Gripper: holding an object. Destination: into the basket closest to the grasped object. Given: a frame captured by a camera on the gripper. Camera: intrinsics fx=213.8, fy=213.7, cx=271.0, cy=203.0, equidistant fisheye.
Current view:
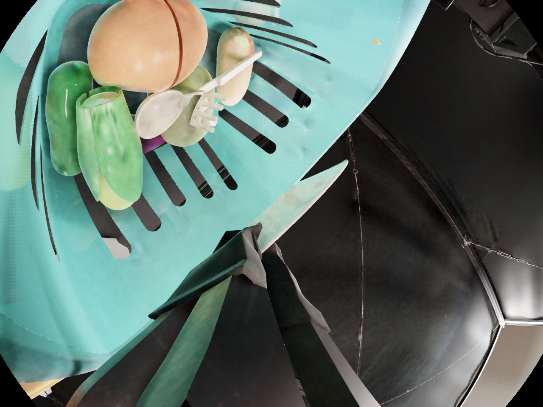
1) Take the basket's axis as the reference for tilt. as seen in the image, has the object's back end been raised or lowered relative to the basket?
it's been lowered.

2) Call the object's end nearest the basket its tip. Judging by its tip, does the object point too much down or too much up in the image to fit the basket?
up

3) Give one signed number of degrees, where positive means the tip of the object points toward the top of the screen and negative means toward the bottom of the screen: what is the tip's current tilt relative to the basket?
3.2

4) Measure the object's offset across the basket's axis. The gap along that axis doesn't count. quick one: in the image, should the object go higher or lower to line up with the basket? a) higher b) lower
a
